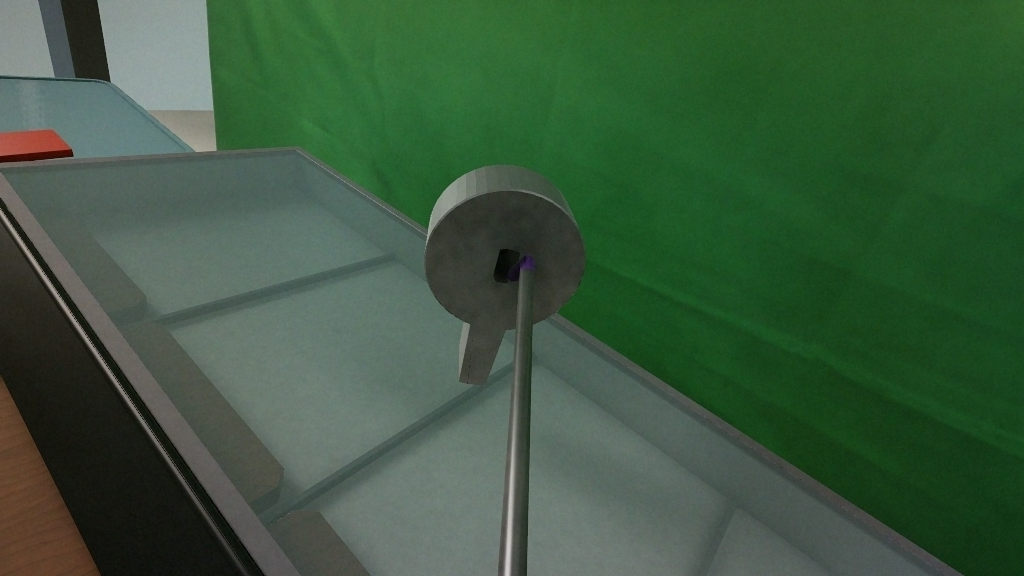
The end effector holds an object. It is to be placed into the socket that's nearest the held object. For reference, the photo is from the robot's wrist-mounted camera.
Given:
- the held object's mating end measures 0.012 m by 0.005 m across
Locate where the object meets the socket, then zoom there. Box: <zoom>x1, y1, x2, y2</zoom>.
<zoom>480, 220, 600, 340</zoom>
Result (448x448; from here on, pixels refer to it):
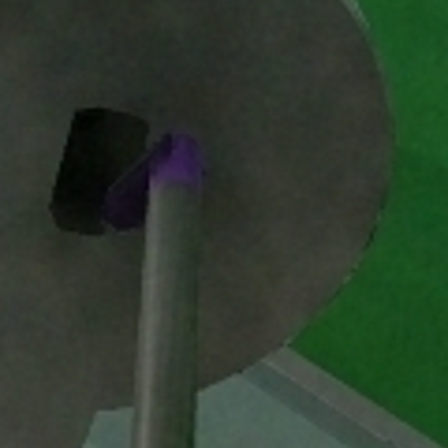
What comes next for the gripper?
Swing the object's back end 7° right and 2° away from the camera, pivoting on its leading end. Twist it 29° counterclockwise, as seen from its back end. Shift the object 5.7 mm left. Then push it straight in.
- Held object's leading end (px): (153, 172)
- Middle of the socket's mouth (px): (97, 173)
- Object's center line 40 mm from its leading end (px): (137, 404)
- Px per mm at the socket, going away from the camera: 8.4
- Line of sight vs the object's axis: 29°
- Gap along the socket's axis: 2.2 mm
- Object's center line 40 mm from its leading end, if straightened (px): (199, 410)
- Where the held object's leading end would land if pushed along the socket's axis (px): (151, 162)
